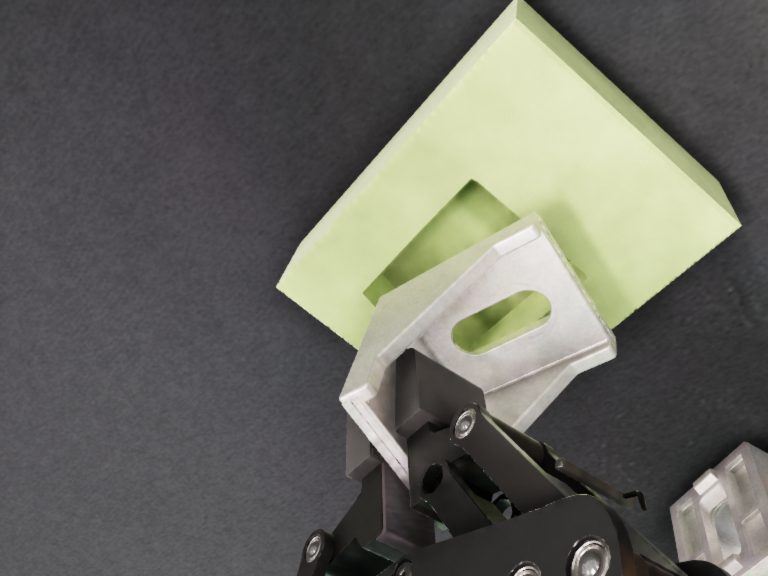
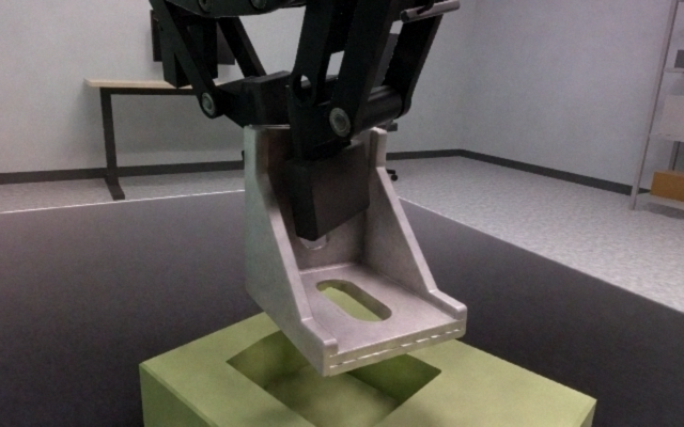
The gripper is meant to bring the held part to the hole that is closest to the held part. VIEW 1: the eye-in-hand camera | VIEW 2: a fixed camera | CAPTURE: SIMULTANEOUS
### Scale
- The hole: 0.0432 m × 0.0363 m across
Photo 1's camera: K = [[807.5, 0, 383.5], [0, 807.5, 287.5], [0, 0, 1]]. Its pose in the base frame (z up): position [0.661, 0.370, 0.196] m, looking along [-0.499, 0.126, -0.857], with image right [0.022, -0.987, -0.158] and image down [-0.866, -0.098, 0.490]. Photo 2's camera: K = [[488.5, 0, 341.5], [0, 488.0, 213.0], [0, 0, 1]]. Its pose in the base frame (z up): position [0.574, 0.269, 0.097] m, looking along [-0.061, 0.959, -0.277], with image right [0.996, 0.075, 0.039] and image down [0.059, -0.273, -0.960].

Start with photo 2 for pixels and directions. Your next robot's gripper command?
Twist the held part 16° counterclockwise, as seen from its tail end. Move the held part 3.1 mm left and 6.7 mm away from the camera. Then guide it straight in.
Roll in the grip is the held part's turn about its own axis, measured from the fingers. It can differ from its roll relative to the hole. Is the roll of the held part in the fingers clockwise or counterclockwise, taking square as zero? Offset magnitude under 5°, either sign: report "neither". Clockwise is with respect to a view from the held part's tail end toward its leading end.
clockwise
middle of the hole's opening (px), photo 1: [467, 287]
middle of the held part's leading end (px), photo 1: [493, 313]
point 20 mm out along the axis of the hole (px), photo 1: [461, 332]
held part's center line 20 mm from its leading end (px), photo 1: [488, 363]
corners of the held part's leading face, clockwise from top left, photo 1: [415, 333], [558, 262], [576, 291], [434, 359]
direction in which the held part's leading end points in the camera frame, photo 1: [0.17, -0.47, 0.87]
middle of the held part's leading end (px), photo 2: [344, 319]
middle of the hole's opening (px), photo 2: [330, 364]
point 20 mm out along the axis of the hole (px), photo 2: [332, 291]
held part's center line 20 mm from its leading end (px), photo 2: [351, 235]
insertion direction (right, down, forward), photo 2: [-0.04, 0.96, 0.28]
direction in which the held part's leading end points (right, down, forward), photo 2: [-0.06, 0.96, 0.26]
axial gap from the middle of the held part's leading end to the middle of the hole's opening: 16.3 mm
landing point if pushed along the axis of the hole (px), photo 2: [342, 381]
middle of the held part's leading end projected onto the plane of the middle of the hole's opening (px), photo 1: [496, 277]
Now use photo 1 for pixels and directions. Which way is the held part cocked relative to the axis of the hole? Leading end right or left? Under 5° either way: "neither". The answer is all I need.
neither
